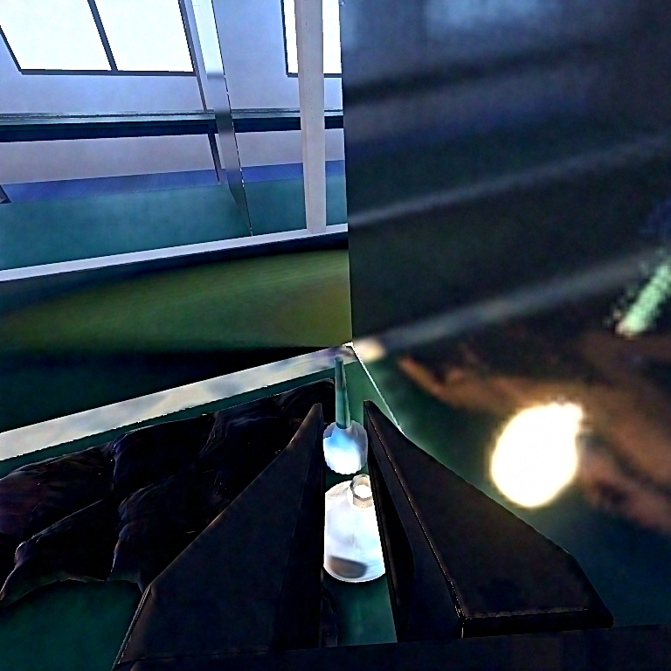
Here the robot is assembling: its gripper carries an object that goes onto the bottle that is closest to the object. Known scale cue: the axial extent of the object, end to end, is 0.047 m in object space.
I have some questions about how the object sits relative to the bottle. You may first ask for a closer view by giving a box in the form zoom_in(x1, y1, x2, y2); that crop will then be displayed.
zoom_in(250, 380, 450, 580)
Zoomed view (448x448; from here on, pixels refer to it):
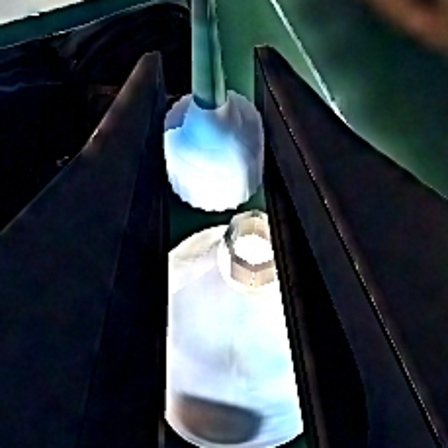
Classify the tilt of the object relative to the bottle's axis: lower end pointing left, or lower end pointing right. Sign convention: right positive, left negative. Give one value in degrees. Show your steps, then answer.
Lower end at (215, 164)
30 mm back along its center line: (205, 42)
If it were straight, that would be at (220, 46)
The difference has a component of 15.6 px left
At about 7.36 px/mm, that's 15.6 / 7.36 = 2.1 mm
Its top leans asin(2.1 / 30) = 4° that way, so its lower end points right
Answer: 4
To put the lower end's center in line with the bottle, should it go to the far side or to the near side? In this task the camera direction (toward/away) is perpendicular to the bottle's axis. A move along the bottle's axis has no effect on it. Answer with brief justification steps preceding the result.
Lower end at (215, 164), bottle at (254, 239)
Gap along the axis ≈ 34.4 mm
Pushed straight on, it lands at (211, 258)
Its miss has a component of 24.5 px to the near side
Scale that way ≈ 5.18 px/mm
Offset = 24.5 / 5.18 = 4.7 mm
Answer: Far side
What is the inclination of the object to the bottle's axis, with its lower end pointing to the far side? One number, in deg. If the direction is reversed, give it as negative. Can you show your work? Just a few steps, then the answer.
Lower end at (215, 164)
30 mm back along its center line: (205, 42)
If it were straight, that would be at (220, 46)
The difference has a component of 2.6 px to the far side
At about 5.86 px/mm, that's 2.6 / 5.86 = 0.4 mm
Its top leans asin(0.4 / 30) = 1° that way, so its lower end points to the near side
Answer: -1
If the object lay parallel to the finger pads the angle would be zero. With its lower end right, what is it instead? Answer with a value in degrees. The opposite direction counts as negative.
1
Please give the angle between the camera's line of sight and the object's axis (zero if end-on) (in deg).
31
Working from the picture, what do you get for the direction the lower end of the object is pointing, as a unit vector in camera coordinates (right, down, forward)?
[0.06, 0.79, 0.61]
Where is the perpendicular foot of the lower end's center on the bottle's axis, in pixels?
(267, 144)
